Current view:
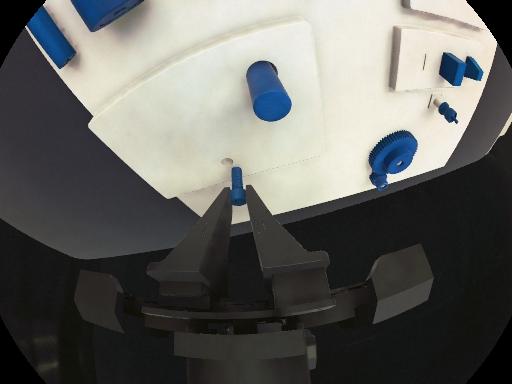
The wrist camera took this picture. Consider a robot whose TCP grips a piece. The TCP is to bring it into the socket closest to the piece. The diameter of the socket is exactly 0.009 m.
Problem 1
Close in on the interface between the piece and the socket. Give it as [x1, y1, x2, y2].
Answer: [190, 120, 290, 220]
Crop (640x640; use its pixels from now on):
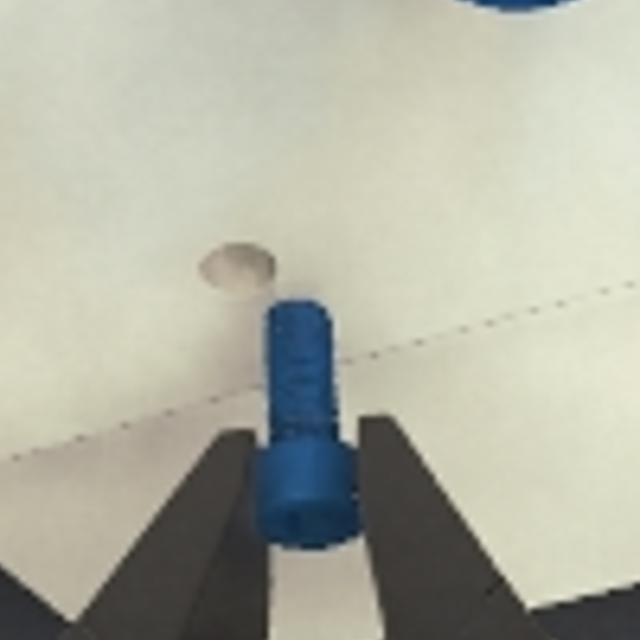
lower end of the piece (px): [298, 317]
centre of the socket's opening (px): [238, 270]
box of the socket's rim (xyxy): [201, 244, 276, 295]
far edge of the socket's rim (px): [240, 295]
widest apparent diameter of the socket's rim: 74 px
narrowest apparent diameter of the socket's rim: 51 px
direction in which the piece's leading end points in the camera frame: [-0.11, -0.86, 0.50]
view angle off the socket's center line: 47°
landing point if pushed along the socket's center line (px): [296, 278]

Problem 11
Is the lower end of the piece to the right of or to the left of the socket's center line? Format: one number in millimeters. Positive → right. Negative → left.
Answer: +6.9
